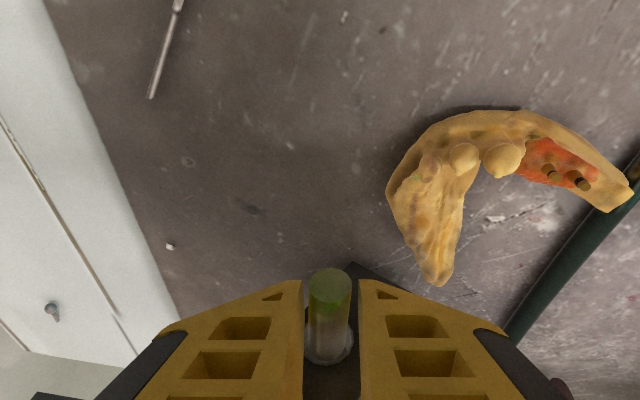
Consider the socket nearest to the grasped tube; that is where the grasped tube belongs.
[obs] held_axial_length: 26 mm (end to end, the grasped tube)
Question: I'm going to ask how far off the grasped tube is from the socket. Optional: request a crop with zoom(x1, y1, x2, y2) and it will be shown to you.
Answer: zoom(250, 230, 420, 400)
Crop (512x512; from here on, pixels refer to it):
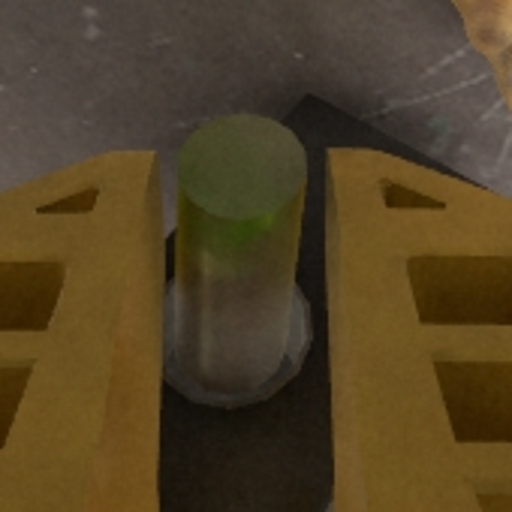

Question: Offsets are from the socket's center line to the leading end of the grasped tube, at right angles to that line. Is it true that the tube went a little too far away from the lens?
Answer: No

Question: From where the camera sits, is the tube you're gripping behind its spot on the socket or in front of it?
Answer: In front

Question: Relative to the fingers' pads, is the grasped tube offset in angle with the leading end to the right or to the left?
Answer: Left
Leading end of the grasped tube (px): (230, 339)
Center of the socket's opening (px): (230, 325)
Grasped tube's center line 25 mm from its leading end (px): (239, 175)
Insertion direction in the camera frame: [-0.01, 0.82, 0.58]
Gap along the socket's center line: 2.8 mm
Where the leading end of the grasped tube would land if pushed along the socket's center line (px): (230, 355)
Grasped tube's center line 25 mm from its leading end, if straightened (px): (236, 175)
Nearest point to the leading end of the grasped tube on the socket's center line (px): (230, 310)
